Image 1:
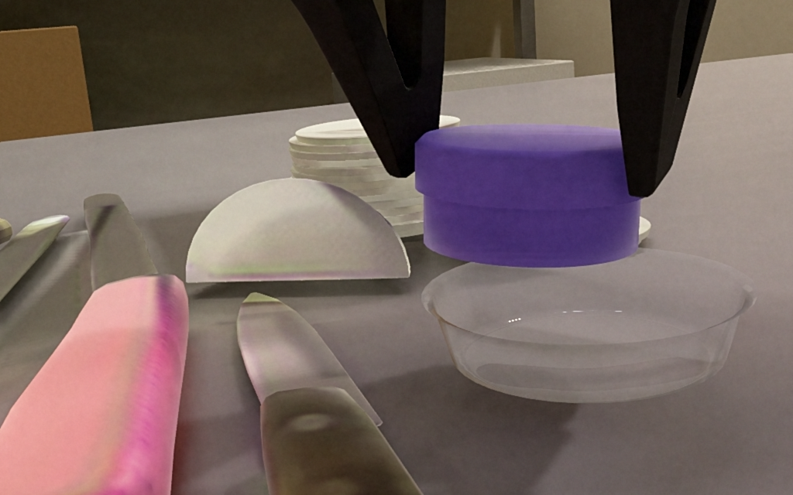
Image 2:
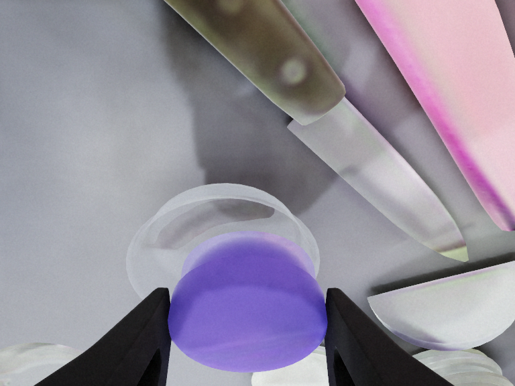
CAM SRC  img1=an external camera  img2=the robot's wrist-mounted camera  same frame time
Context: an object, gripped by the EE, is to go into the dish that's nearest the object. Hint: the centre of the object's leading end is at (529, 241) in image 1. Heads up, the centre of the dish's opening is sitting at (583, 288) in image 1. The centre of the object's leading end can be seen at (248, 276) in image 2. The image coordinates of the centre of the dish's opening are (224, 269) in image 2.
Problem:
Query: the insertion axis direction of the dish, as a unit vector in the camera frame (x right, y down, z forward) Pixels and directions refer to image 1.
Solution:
[0.07, 0.97, 0.24]
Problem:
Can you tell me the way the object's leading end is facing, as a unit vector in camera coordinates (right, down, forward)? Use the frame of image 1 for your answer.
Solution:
[0.00, 0.97, 0.24]
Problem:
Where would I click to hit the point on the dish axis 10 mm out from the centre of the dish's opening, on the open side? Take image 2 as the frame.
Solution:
(224, 294)
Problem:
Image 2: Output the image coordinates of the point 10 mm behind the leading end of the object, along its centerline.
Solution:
(248, 306)
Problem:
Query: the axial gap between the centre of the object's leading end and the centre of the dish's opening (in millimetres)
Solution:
11
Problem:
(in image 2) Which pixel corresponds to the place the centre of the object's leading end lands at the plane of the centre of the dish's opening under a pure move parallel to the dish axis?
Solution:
(246, 249)
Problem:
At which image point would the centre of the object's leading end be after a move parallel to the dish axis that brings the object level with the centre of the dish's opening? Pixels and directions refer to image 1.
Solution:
(531, 299)
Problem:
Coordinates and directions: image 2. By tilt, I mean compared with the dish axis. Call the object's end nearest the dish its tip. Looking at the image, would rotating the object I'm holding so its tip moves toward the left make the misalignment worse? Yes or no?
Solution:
No
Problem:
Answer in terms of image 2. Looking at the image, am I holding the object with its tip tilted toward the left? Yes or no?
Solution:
No
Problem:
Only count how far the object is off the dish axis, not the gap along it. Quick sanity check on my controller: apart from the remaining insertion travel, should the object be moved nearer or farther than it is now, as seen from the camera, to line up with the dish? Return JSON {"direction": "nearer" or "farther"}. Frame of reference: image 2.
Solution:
{"direction": "farther"}
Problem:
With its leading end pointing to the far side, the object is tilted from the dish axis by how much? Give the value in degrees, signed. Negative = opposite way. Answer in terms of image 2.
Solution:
-2
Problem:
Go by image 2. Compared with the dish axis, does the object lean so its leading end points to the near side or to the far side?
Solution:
Near side
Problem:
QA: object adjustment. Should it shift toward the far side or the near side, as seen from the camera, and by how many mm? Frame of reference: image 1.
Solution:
Far side, 5 mm
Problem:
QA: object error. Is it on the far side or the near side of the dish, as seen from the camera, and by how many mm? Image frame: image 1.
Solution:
Near side, 5 mm
